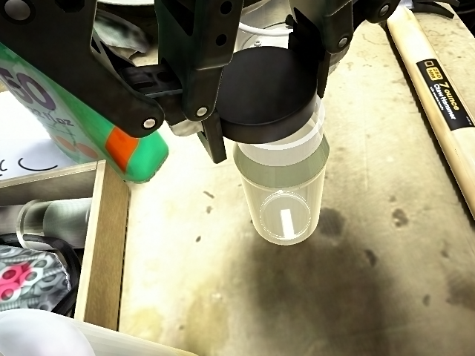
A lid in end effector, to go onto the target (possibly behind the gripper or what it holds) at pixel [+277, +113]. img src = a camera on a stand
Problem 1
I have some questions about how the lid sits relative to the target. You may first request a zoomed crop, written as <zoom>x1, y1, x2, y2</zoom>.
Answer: <zoom>130, 10, 380, 260</zoom>
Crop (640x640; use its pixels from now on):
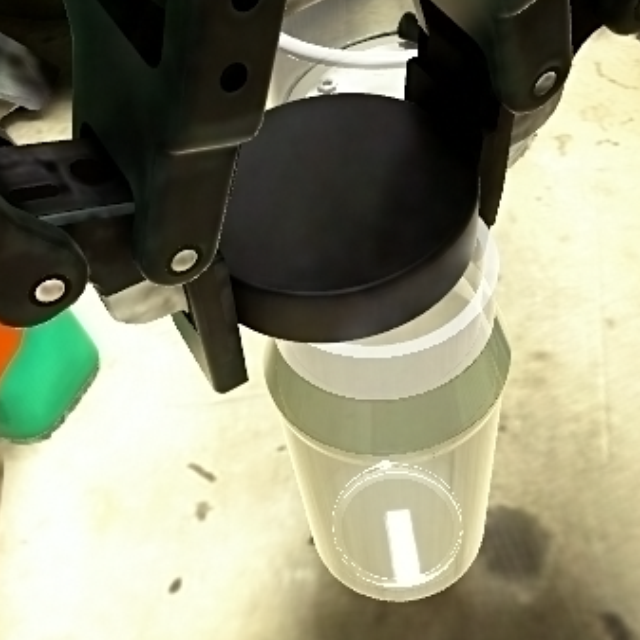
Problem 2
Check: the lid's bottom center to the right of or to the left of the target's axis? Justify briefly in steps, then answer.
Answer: Bottom at [333, 234], target at [377, 264]
Gap along the axis ≈ 0.4 mm
Pushed straight on, it lands at [333, 235]
Its miss has a component of 41.5 px left
Scale that way ≈ 5.76 px/mm
Offset = 41.5 / 5.76 = 7.2 mm
So: left
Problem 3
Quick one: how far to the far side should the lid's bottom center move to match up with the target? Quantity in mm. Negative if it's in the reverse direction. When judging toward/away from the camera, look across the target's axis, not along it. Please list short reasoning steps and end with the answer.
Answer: Bottom at [333, 234], target at [377, 264]
Gap along the axis ≈ 0.4 mm
Pushed straight on, it lands at [333, 235]
Its miss has a component of 33.7 px to the far side
Scale that way ≈ 4.16 px/mm
Offset = 33.7 / 4.16 = 8.1 mm
So: -8.1
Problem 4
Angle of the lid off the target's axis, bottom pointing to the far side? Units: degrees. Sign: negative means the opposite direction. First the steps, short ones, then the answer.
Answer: If it were straight, the lid would be seen about 46° from end-on
It's seen about 46° from end-on
Its rear end leans 46 - 46 = 0°
So: 0
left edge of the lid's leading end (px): [195, 252]
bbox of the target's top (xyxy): [260, 182, 499, 358]
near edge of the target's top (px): [389, 358]
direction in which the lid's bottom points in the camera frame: [0.16, 0.54, 0.83]
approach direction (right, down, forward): [0.15, 0.53, 0.83]
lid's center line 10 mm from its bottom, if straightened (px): [327, 190]
